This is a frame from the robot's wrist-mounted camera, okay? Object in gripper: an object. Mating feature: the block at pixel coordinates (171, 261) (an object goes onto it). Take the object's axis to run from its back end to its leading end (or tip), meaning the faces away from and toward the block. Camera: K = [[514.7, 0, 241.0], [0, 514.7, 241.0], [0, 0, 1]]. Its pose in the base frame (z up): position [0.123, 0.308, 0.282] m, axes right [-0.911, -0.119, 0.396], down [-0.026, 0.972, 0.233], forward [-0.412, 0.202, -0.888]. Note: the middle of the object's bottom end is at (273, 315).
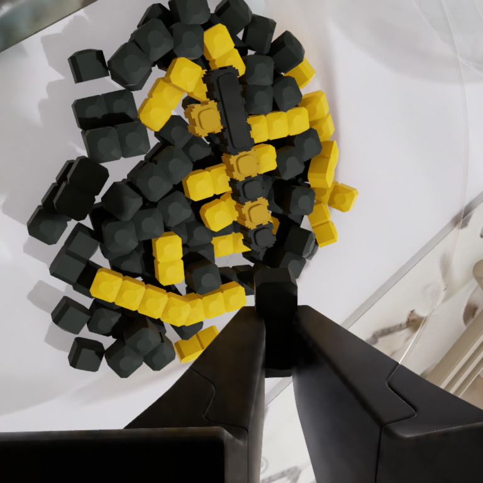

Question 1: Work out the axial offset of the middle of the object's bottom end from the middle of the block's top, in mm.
43.7 mm
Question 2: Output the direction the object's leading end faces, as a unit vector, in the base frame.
[-0.34, -0.18, -0.92]
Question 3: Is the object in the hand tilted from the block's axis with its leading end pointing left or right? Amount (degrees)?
right, 21 degrees
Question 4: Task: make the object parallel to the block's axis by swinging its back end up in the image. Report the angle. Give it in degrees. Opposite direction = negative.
8
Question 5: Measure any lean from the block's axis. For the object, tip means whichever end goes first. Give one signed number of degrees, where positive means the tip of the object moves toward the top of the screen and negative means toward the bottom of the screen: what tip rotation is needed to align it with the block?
-8
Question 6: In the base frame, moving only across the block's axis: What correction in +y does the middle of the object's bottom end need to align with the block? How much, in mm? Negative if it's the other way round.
-0.1
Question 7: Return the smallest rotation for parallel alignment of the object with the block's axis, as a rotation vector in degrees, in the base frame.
[11, -20, 0]
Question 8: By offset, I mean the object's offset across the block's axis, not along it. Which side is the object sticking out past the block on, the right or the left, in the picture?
right
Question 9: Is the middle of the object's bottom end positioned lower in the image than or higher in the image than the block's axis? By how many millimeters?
lower, 1.5 mm
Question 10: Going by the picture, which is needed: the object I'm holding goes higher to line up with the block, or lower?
higher
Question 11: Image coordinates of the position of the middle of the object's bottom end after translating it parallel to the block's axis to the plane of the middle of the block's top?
(207, 262)
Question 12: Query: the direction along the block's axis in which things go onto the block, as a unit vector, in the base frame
[0.00, 0.00, -1.00]
